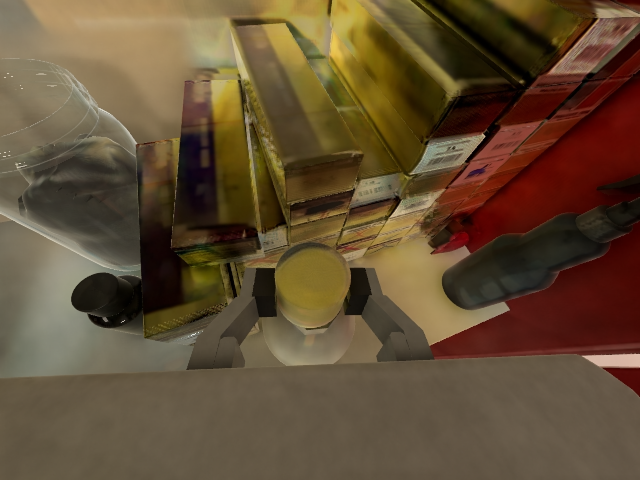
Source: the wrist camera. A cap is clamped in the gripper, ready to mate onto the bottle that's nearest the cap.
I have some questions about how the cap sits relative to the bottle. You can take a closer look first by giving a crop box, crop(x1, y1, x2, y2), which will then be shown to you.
crop(250, 250, 350, 350)
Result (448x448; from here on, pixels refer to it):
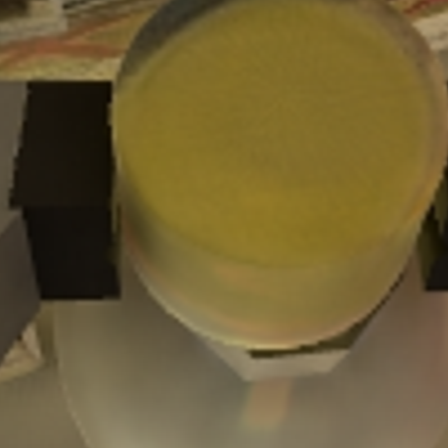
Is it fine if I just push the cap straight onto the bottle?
Not yet. Tilt the cap's back end 9° toward the bottom of the picture, pivoting on its bottom. Move the cap 3 mm to the right and 3 mm toward the bottom of the picture. Then slide it straight on.
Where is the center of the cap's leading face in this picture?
(269, 204)
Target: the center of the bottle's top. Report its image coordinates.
(290, 239)
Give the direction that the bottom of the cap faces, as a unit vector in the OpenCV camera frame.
[-0.09, 0.61, 0.79]
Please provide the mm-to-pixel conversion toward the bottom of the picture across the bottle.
8.4
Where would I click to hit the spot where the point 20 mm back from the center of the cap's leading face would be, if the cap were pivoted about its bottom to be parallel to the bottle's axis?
(281, 150)
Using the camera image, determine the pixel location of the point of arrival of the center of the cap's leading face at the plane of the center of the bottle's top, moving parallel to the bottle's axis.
(266, 216)
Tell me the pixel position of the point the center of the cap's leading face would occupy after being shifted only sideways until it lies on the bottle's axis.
(294, 227)
